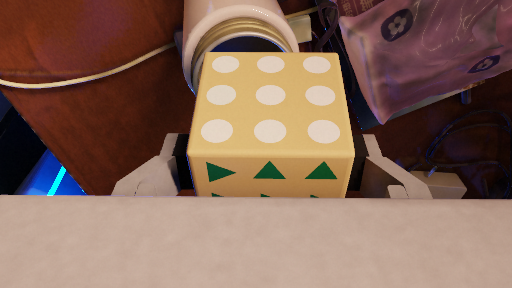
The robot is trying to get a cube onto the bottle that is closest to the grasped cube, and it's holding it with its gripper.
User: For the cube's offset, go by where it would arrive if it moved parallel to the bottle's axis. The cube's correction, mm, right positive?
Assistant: -9 mm
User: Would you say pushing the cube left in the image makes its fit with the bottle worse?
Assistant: No
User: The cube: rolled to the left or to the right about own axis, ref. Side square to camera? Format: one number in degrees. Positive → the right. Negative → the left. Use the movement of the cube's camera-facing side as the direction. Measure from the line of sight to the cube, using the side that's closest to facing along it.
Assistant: 0
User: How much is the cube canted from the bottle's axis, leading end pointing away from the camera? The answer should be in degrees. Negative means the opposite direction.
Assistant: -10
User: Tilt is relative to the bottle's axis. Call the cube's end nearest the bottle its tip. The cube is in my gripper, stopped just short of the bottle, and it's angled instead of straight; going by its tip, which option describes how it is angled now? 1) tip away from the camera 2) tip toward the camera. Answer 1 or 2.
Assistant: 2
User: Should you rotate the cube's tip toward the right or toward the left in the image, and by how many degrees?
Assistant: Toward the left, 11°
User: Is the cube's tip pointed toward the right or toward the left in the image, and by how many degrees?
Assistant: Toward the right, 11°
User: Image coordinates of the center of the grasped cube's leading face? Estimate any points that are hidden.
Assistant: (270, 100)
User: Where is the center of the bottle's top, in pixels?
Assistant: (246, 83)
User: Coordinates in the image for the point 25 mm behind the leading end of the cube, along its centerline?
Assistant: (269, 139)
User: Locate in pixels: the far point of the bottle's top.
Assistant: (258, 125)
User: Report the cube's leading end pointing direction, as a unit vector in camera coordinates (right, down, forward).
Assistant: [0.03, -0.75, 0.66]
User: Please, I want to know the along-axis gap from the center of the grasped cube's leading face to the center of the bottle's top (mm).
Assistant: 18
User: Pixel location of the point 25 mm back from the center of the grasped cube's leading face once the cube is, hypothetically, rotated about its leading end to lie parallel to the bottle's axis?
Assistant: (279, 129)
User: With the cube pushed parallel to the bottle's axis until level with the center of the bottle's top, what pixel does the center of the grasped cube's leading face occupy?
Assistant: (264, 81)
